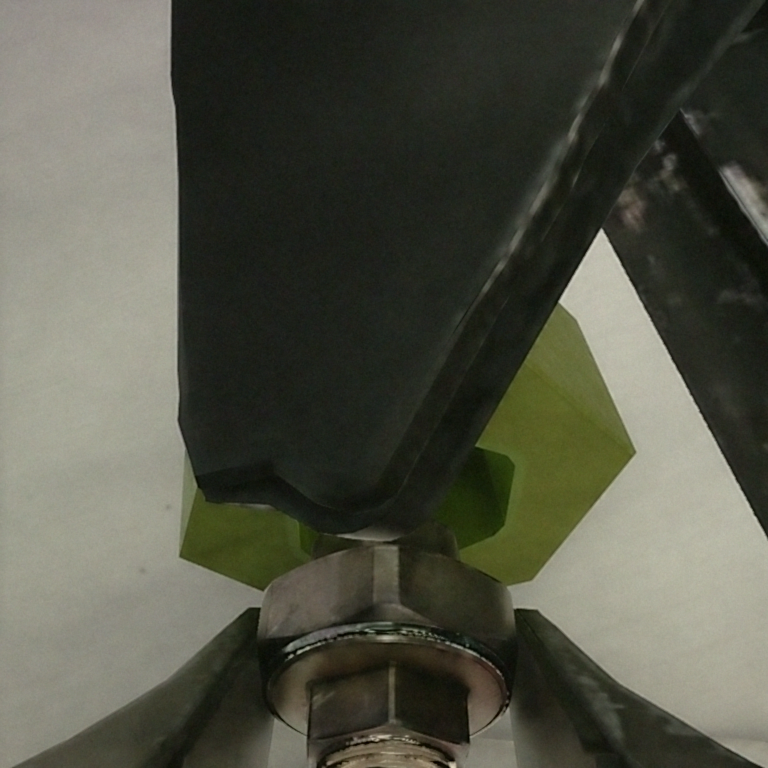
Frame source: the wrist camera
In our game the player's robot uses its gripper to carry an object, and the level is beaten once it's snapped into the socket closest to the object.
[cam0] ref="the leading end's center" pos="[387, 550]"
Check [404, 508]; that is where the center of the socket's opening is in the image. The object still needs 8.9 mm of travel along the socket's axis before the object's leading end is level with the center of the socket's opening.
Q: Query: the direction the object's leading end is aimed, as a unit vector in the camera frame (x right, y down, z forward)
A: [0.01, -0.67, 0.74]
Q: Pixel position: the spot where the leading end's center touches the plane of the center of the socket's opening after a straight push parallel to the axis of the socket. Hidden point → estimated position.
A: [381, 509]
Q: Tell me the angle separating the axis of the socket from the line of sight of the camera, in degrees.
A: 55°
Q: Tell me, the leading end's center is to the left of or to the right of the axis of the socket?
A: left
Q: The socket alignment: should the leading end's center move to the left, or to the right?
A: right
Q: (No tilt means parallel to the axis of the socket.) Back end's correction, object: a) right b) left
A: a
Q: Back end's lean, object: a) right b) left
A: b
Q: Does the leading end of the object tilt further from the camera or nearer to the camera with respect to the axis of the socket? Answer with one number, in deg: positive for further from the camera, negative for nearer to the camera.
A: 5
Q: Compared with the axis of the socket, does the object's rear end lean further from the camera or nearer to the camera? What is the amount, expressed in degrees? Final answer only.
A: nearer, 5°
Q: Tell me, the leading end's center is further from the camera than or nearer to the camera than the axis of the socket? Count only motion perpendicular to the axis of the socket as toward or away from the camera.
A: nearer
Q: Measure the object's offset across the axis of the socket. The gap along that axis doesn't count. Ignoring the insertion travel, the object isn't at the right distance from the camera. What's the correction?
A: Move it farther from the camera.
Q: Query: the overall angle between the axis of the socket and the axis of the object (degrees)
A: 9°
